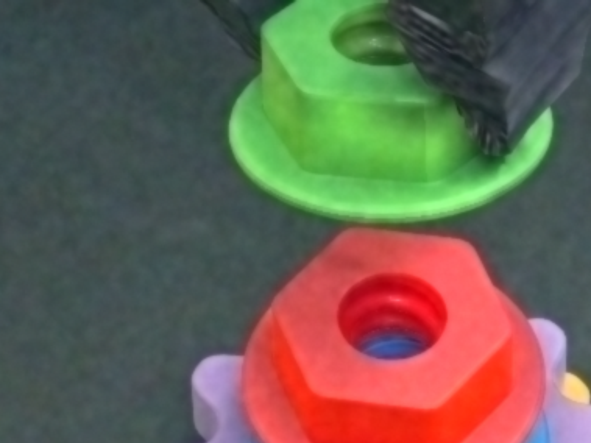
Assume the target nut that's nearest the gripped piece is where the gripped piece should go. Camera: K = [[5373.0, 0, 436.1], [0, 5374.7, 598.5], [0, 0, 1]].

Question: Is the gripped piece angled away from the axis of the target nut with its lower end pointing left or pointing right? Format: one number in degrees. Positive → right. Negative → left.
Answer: +1

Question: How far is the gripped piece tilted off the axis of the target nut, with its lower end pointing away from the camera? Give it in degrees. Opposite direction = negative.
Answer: -16

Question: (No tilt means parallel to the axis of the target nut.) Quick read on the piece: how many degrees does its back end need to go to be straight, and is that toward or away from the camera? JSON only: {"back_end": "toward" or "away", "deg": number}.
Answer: {"back_end": "toward", "deg": 16}

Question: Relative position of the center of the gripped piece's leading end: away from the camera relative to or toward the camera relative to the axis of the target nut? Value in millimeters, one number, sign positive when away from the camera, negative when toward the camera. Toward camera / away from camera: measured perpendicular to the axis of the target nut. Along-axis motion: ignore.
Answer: +0.4

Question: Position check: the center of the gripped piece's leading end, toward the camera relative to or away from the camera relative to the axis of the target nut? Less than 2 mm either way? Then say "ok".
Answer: ok

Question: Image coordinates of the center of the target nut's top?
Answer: [392, 314]

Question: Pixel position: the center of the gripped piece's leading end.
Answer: [391, 136]

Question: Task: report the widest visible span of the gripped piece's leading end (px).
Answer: 323

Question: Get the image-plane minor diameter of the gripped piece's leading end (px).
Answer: 181

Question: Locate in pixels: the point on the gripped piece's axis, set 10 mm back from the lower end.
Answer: [388, 57]

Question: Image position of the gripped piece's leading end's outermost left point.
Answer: [229, 139]

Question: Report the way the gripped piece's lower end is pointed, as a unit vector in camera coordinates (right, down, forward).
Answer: [0.02, 0.78, 0.63]

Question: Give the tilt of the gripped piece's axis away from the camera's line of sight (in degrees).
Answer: 56

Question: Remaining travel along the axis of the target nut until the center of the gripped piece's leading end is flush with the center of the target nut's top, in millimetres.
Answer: 30.4 mm

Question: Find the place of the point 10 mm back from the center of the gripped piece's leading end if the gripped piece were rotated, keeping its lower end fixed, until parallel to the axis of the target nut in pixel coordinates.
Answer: [391, 75]

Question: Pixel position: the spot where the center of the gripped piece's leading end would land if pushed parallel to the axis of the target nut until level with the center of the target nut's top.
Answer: [391, 311]
